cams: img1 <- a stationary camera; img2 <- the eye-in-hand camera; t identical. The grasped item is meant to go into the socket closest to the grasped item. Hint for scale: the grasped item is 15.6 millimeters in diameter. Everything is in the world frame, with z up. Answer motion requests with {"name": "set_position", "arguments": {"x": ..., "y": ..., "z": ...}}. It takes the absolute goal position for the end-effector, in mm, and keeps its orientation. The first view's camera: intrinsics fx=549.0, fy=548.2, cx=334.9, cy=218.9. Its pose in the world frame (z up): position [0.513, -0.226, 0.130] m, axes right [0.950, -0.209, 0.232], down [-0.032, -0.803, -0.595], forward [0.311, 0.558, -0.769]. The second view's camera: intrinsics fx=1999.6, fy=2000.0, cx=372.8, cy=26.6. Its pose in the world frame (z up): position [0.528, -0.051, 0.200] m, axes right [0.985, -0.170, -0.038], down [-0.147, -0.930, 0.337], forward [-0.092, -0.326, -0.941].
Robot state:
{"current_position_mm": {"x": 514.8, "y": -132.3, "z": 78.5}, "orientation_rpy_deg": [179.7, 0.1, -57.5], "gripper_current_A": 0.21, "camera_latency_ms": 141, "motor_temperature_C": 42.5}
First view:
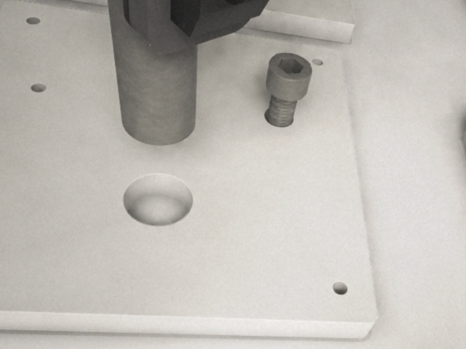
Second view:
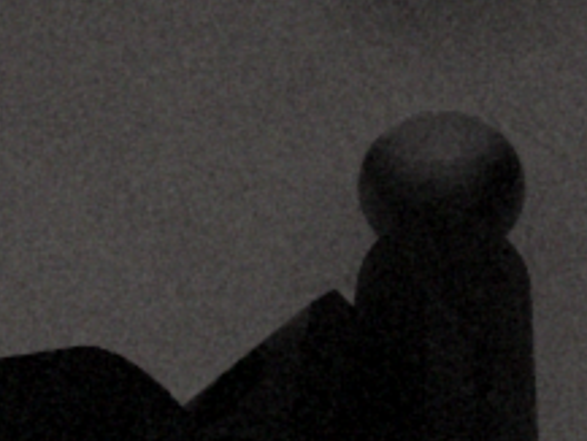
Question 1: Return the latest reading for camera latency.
141 ms
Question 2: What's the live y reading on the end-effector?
-132.3 mm
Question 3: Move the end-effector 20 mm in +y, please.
{"name": "set_position", "arguments": {"x": 514.8, "y": -112.3, "z": 78.5}}
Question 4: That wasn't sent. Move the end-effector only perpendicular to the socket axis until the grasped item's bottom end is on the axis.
{"name": "set_position", "arguments": {"x": 514.2, "y": -133.8, "z": 78.5}}
